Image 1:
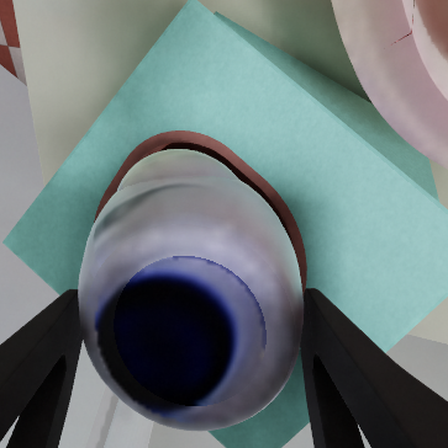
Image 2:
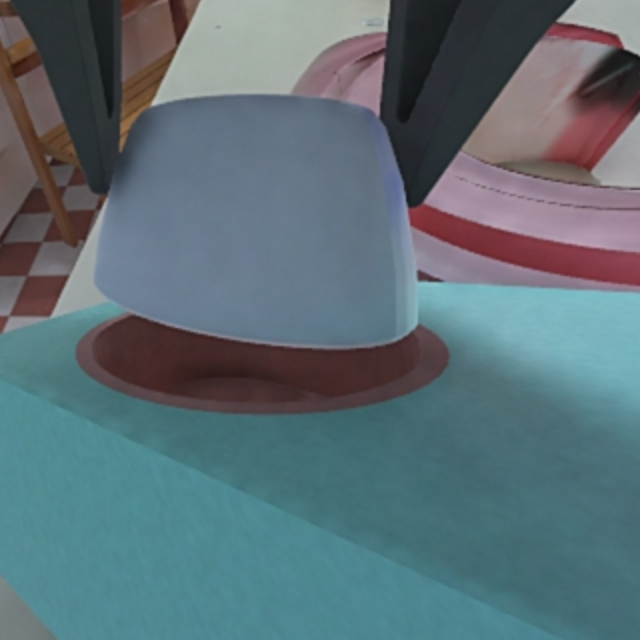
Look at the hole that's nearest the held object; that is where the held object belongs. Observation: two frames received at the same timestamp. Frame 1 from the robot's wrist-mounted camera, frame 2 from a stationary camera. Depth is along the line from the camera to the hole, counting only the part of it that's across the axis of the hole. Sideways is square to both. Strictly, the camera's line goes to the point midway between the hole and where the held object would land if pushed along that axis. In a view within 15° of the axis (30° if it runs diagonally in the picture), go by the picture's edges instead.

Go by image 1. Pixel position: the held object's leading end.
[193, 260]

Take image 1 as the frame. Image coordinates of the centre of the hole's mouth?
[196, 251]

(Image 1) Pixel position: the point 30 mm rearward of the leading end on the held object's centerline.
[191, 303]

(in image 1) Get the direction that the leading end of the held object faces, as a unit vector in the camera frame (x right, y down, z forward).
[0.01, -0.11, 0.99]

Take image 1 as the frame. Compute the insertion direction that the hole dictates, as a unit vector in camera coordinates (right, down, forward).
[0.18, -0.11, 0.98]

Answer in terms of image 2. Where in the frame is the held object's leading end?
[237, 295]

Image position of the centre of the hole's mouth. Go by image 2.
[238, 330]

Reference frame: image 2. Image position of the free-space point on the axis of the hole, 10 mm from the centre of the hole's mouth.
[233, 284]

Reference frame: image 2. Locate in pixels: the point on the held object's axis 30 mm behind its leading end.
[244, 156]

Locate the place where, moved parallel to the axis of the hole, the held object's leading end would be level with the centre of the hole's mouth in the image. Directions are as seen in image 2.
[241, 330]

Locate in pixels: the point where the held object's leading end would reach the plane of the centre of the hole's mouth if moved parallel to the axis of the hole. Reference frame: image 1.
[198, 252]

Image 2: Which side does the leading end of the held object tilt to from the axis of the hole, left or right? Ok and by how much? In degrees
left, 10 deg

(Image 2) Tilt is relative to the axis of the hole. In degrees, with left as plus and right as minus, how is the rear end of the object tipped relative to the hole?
-10°
